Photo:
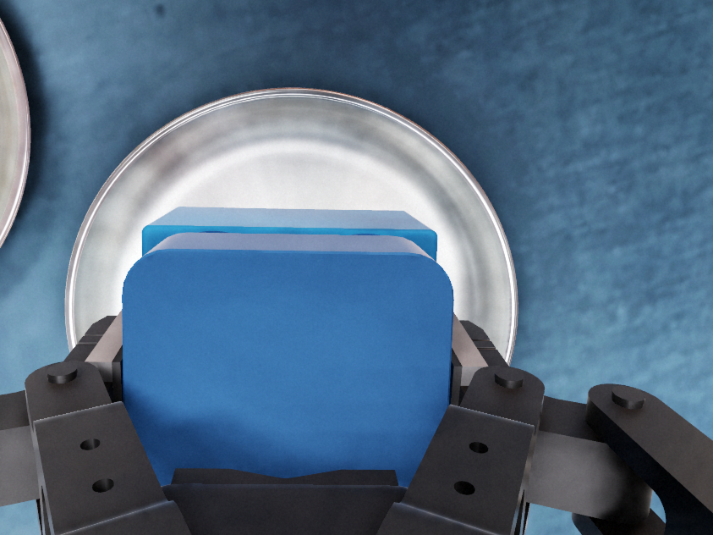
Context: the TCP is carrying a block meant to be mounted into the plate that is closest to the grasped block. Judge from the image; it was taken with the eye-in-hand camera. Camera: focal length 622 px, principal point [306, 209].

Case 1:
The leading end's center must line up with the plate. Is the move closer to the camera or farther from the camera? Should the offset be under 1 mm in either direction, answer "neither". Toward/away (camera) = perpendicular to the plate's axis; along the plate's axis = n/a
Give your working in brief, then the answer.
Leading end at [289, 322], plate at [293, 318]
Gap along the axis ≈ 22.3 mm
Pushed straight in, it lands at [290, 299]
Its miss has a component of 18.4 px closer to the camera
Scale that way ≈ 3.16 px/mm
Offset = 18.4 / 3.16 = 5.8 mm
Final answer: Farther
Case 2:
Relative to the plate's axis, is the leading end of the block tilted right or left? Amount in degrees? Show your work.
Leading end at [289, 322]
50 mm back along its center line: [287, 399]
If it were straight, that would be at [285, 402]
The difference has a component of 1.6 px right
At about 5.21 px/mm, that's 1.6 / 5.21 = 0.3 mm
Its tail end leans asin(0.3 / 50) = 0° that way
Final answer: 0°
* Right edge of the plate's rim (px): [508, 325]
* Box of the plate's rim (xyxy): [76, 98, 507, 518]
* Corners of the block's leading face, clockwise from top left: [173, 206], [408, 210], [399, 432], [174, 430]
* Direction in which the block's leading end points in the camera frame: [-0.02, -0.12, 0.99]
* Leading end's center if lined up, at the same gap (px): [292, 342]
